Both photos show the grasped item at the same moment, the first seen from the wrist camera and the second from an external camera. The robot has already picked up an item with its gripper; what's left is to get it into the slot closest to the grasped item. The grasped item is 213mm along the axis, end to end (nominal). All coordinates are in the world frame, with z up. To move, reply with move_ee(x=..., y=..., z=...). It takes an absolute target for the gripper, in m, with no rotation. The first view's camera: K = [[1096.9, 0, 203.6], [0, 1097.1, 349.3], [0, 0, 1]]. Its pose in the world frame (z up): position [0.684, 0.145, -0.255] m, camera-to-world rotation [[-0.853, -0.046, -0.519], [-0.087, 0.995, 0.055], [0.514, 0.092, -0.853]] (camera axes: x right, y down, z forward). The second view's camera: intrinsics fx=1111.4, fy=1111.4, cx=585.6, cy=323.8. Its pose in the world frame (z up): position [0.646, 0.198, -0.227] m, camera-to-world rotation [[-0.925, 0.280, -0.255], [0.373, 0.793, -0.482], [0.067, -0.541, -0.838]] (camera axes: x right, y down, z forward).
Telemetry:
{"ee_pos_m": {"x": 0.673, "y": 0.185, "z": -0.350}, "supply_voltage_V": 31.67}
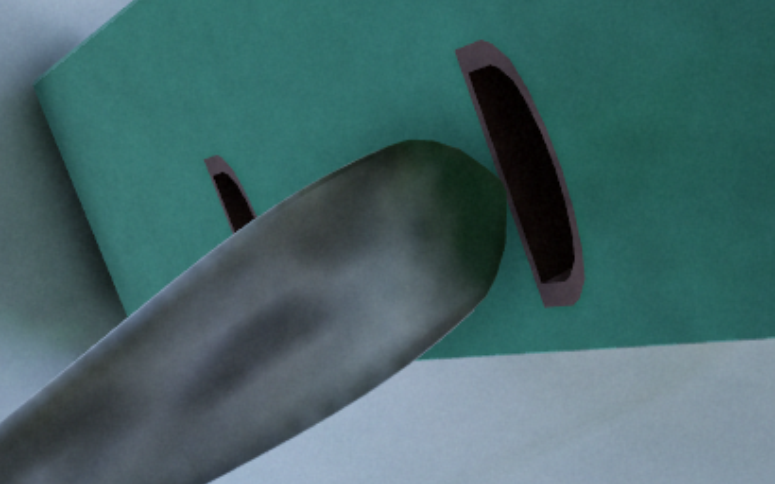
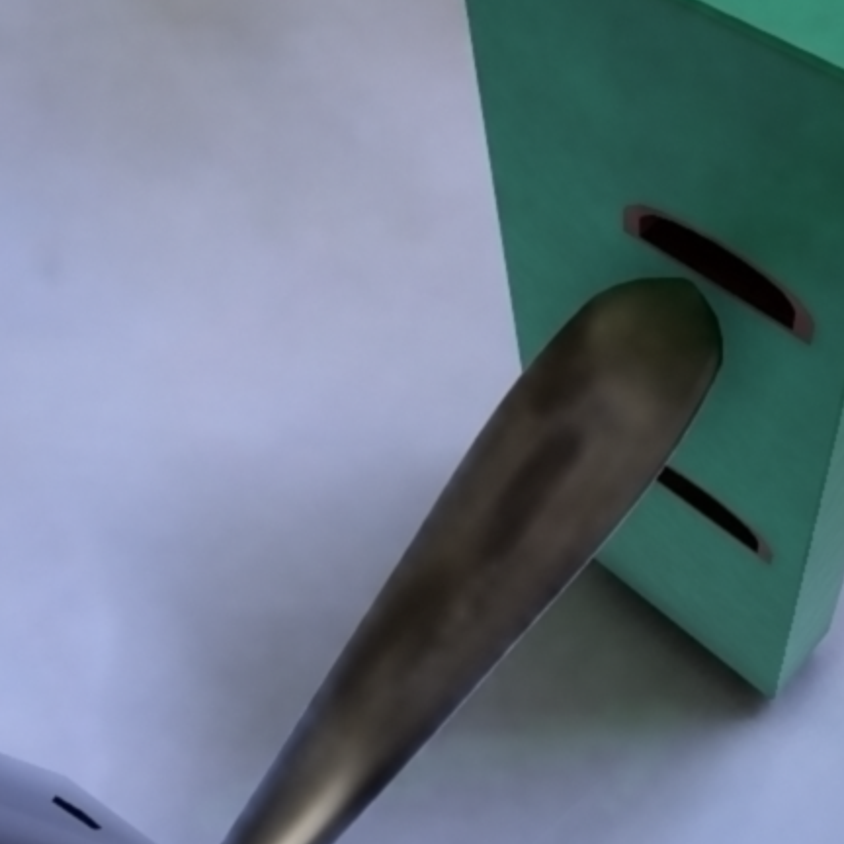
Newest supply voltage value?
31.67 V
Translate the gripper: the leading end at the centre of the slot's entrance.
move_ee(x=0.668, y=0.183, z=-0.350)
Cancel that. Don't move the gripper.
move_ee(x=0.673, y=0.185, z=-0.350)
